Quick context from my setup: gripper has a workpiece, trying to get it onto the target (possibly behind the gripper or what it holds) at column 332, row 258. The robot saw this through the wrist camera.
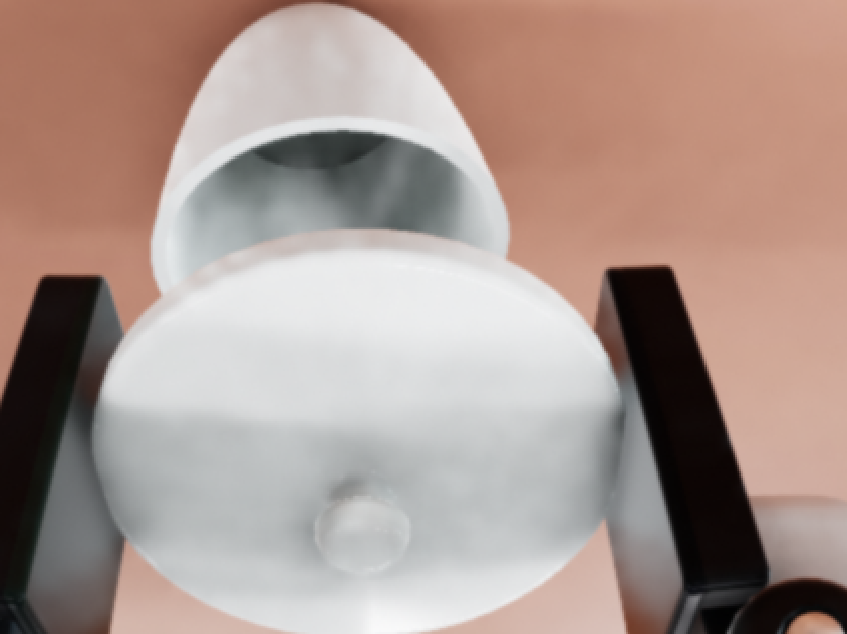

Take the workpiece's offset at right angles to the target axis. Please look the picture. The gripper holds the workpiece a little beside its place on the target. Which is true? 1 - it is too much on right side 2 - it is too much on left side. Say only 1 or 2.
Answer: 1
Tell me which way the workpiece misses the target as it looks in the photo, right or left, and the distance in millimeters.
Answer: Right, 0.7 millimeters
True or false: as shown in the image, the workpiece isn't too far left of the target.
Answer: True
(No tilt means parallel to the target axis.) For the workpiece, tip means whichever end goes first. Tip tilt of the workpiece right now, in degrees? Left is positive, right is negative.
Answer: -3°
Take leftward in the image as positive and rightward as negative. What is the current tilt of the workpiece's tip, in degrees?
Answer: -3°
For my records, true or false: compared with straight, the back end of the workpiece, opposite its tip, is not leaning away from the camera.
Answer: True
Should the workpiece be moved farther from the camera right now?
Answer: Yes
